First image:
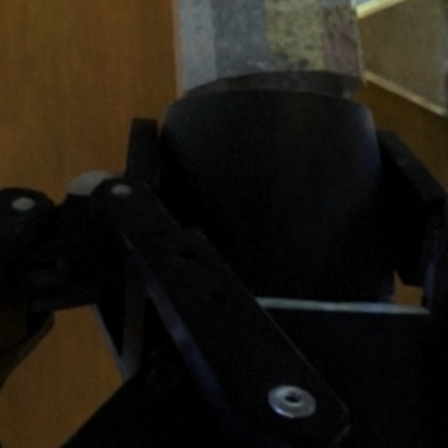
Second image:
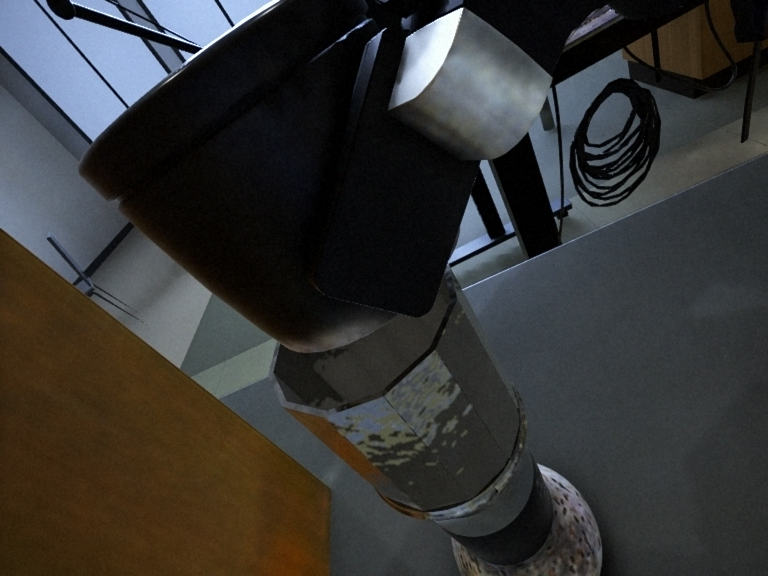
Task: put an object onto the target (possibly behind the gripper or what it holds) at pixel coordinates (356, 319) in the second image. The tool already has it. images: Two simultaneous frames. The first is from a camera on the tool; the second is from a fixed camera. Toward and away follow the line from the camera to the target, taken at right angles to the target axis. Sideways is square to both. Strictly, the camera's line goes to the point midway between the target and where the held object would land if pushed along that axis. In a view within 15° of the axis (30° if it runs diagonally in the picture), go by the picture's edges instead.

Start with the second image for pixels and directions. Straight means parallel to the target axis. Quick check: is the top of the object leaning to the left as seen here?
Yes.
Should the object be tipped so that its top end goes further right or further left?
right
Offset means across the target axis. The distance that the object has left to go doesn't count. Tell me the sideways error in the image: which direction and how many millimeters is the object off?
Right, 8 mm
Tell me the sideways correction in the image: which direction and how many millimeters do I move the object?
Left, 8 mm
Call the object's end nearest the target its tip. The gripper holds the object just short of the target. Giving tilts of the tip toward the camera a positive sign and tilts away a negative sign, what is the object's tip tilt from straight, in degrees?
+4.8°
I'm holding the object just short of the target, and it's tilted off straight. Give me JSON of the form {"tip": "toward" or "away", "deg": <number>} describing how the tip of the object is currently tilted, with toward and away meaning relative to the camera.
{"tip": "toward", "deg": 4.8}
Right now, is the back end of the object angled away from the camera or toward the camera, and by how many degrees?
Away from the camera, 4.8 degrees
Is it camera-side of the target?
No.
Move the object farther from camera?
No
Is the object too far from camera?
Yes
